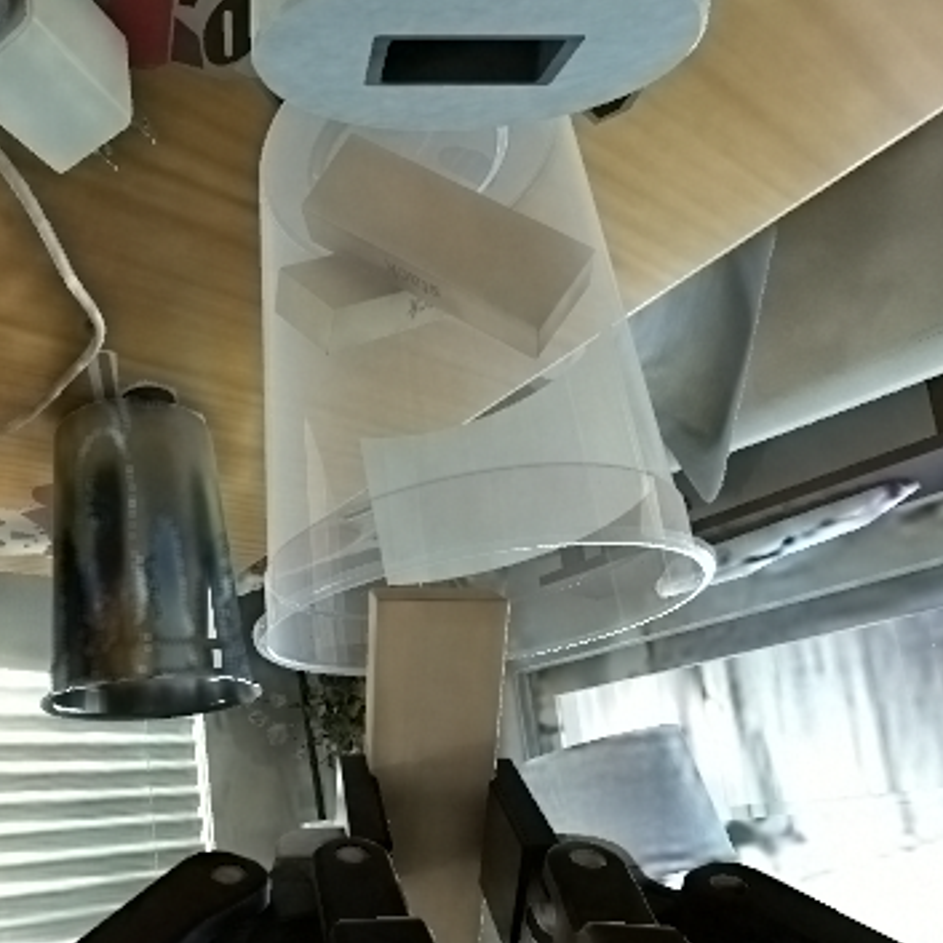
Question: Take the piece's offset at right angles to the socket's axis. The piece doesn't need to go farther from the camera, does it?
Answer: No, it doesn't.
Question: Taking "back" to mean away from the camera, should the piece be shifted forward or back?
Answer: forward
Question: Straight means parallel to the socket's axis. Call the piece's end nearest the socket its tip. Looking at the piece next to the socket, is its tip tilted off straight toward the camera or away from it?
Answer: Its tip is tilted off away from the camera.
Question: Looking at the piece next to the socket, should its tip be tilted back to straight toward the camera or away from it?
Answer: Its tip should be tilted back toward the camera.
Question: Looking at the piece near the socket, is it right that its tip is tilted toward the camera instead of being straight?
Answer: No
